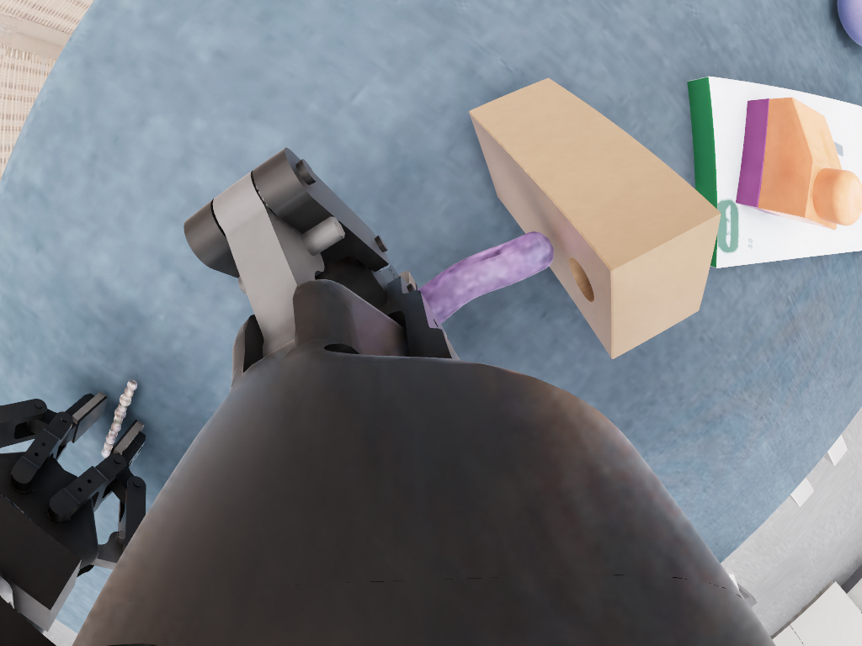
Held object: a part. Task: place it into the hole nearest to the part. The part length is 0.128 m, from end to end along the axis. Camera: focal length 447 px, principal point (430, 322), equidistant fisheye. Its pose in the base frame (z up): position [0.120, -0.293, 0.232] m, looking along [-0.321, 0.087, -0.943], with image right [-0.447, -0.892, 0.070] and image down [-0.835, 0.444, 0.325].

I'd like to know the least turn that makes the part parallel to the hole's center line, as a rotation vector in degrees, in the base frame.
[12, 0, -1]
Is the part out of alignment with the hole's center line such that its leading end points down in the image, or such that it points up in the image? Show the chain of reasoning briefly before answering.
Leading end at (551, 245)
30 mm back along its center line: (477, 277)
If it were straight, that would be at (478, 281)
The difference has a component of 4.7 px up in the image
At about 2.74 px/mm, that's 4.7 / 2.74 = 1.7 mm
Its back end leans asin(1.7 / 30) = 3° that way, so its leading end points down in the image
Answer: Down
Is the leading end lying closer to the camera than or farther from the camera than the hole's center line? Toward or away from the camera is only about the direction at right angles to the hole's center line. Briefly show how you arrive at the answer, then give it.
Leading end at (551, 245), hole at (581, 279)
Gap along the axis ≈ 2.5 mm
Pushed straight in, it lands at (557, 242)
Its miss has a component of 4.3 px farther from the camera
Scale that way ≈ 0.69 px/mm
Offset = 4.3 / 0.69 = 6.2 mm
Answer: Farther
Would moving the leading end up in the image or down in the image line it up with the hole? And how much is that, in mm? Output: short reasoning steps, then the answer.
Leading end at (551, 245), hole at (581, 279)
Gap along the axis ≈ 2.5 mm
Pushed straight in, it lands at (557, 242)
Its miss has a component of 44.3 px up in the image
Scale that way ≈ 2.81 px/mm
Offset = 44.3 / 2.81 = 15.8 mm
Answer: 15.8 mm down
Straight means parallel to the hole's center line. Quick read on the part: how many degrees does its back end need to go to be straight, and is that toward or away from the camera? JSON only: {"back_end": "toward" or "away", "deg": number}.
{"back_end": "toward", "deg": 11}
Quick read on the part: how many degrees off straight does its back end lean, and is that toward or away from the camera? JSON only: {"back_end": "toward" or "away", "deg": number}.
{"back_end": "away", "deg": 11}
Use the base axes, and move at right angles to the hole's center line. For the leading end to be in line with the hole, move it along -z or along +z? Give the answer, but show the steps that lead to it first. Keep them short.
Move down in the image ≈ 15.8 mm, along [-0.94, 0.00, 0.33]
Move farther from the camera ≈ -6.3 mm, along [-0.33, 0.00, -0.94]
z: 15.8 × 0.33 + -6.3 × -0.94 = 11.1 mm
Answer: +z
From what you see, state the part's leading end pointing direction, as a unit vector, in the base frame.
[0.01, -0.98, 0.21]
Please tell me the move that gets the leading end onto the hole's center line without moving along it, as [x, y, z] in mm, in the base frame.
[-12.7, 0.0, 11.2]
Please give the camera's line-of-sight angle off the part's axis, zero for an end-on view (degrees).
88
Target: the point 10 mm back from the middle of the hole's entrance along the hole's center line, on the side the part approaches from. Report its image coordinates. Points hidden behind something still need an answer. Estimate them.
(556, 292)
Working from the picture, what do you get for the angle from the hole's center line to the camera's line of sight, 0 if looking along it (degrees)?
75
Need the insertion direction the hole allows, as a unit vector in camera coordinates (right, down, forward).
[0.89, -0.44, -0.09]
